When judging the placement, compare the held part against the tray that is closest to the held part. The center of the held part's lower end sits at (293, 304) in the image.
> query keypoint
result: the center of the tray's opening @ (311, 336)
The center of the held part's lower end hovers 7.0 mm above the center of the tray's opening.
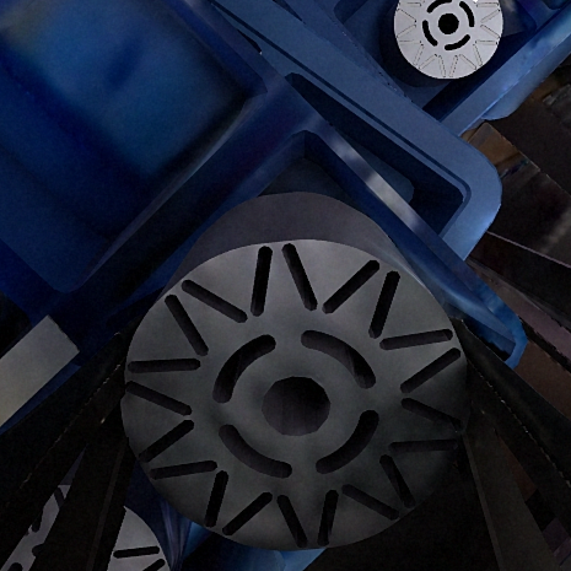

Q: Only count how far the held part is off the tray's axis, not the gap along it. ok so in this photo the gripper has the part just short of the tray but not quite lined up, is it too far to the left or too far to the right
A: too far to the left
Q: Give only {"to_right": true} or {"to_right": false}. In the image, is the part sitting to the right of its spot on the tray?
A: {"to_right": false}
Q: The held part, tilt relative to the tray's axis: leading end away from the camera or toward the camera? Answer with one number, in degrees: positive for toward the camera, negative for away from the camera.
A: 6
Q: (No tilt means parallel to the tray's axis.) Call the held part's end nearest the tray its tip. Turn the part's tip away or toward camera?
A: away
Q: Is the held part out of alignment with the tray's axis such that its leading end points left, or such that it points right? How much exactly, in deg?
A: Right, 1 deg
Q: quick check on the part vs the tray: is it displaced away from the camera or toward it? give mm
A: toward the camera, 15.0 mm
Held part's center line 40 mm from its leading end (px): (296, 404)
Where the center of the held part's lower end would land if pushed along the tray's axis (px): (293, 295)
